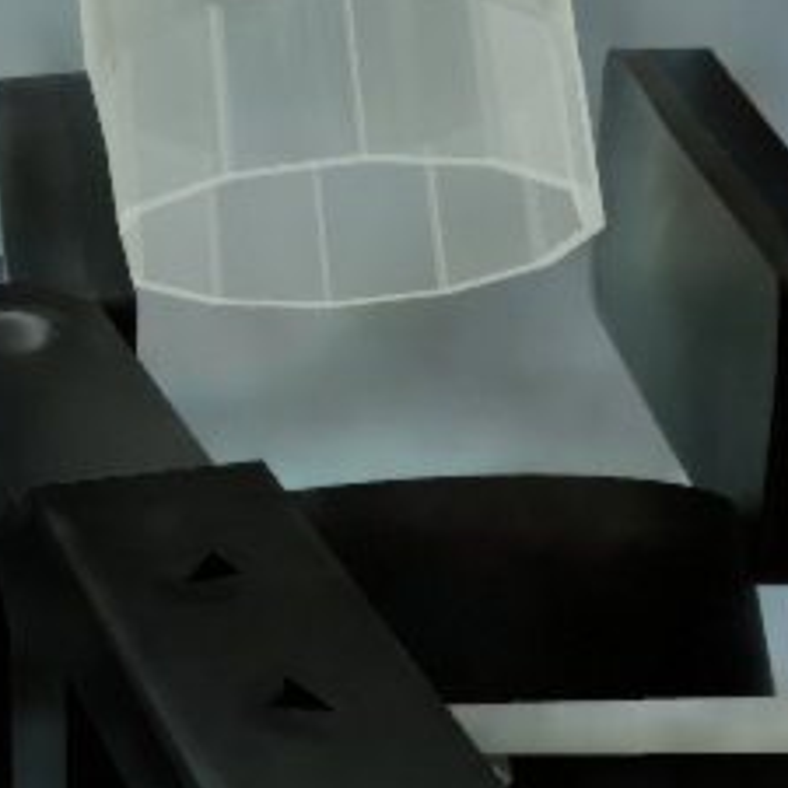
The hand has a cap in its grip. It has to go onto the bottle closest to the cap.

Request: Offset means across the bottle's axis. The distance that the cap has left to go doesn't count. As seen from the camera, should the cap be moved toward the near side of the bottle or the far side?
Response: far
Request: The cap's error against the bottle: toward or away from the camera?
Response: Toward
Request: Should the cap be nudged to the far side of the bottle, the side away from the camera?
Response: Yes
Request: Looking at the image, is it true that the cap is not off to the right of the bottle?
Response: No
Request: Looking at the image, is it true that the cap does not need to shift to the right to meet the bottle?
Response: Yes
